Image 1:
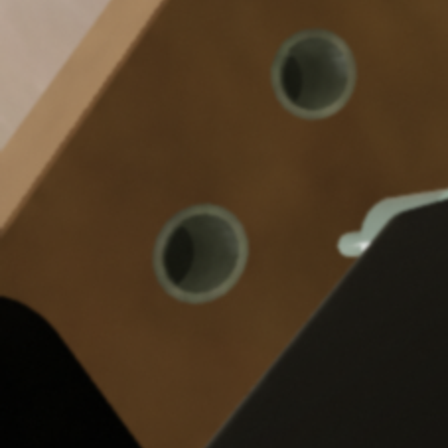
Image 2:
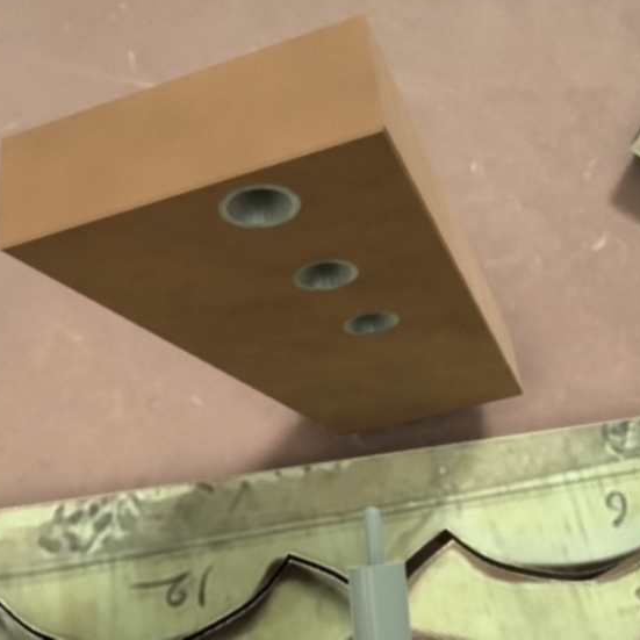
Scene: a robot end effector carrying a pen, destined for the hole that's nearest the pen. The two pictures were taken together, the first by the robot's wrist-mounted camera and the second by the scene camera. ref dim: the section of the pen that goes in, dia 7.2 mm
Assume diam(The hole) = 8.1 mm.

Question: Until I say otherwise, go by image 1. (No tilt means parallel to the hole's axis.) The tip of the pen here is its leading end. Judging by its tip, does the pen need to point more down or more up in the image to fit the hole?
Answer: up
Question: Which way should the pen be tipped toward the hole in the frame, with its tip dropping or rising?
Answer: rising
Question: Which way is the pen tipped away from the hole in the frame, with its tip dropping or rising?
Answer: dropping
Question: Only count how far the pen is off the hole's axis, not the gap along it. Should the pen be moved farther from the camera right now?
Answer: Yes
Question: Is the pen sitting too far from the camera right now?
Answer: No
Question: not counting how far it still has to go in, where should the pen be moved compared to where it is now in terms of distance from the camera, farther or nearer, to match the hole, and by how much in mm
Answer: farther, 2.7 mm
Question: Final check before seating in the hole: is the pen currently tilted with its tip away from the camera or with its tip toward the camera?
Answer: It is tilted with its tip 9° toward the camera.
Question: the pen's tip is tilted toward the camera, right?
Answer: yes
